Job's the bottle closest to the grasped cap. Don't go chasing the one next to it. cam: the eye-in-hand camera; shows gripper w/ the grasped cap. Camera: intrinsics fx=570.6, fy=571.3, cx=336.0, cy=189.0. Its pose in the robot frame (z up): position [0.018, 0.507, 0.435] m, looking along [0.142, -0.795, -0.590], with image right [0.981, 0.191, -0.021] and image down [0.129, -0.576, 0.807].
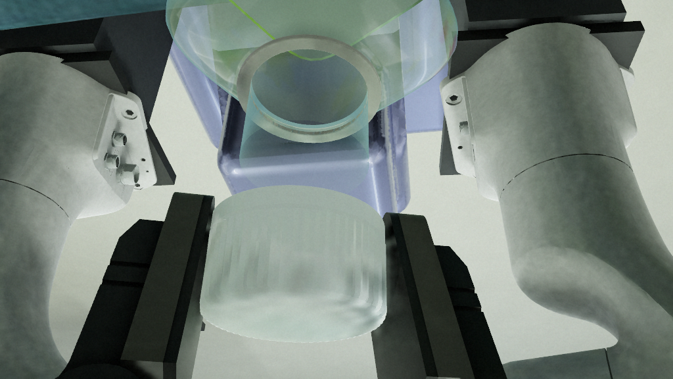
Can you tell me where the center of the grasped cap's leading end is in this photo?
[298, 227]

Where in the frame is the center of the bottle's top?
[309, 96]

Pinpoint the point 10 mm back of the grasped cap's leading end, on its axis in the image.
[295, 278]

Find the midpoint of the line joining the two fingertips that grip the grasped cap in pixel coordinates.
[295, 264]

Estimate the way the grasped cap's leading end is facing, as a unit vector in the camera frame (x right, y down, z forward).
[0.02, -0.87, 0.49]

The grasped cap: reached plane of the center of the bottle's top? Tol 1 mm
No

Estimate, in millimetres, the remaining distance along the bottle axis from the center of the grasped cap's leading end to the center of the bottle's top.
34 mm

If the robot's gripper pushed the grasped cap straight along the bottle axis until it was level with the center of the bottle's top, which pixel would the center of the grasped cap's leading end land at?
[307, 96]

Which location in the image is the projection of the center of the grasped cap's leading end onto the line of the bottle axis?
[299, 227]

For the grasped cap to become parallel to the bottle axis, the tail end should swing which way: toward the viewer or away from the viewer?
Toward

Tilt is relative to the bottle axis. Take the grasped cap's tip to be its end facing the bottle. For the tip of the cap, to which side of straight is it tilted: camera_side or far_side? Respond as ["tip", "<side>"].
["tip", "camera_side"]

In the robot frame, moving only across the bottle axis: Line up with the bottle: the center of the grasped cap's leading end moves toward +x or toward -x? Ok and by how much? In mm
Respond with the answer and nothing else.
0 mm

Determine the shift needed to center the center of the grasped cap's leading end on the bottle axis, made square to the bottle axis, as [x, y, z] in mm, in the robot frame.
[0.3, 0.0, 0.0]
